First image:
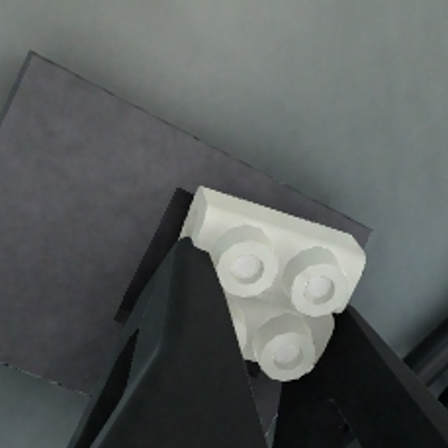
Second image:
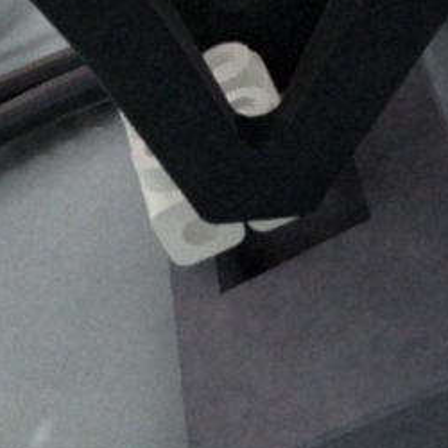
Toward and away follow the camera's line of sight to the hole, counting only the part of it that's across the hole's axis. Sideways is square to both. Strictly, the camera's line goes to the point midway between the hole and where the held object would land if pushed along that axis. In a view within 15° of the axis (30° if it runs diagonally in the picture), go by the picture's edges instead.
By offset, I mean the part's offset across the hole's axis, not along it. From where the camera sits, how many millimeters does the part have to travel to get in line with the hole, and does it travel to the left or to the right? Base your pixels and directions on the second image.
3.8 mm, to the right
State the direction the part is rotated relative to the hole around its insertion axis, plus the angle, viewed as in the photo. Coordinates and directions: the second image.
counterclockwise, 8°
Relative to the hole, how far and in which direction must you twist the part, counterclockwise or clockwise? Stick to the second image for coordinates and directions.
Twist it 8° clockwise.
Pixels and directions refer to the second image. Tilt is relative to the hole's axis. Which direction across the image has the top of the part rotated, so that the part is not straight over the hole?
Right
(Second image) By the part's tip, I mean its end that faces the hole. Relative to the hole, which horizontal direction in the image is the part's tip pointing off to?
Left
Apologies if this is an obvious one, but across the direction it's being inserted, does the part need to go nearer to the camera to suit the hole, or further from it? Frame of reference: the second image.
nearer
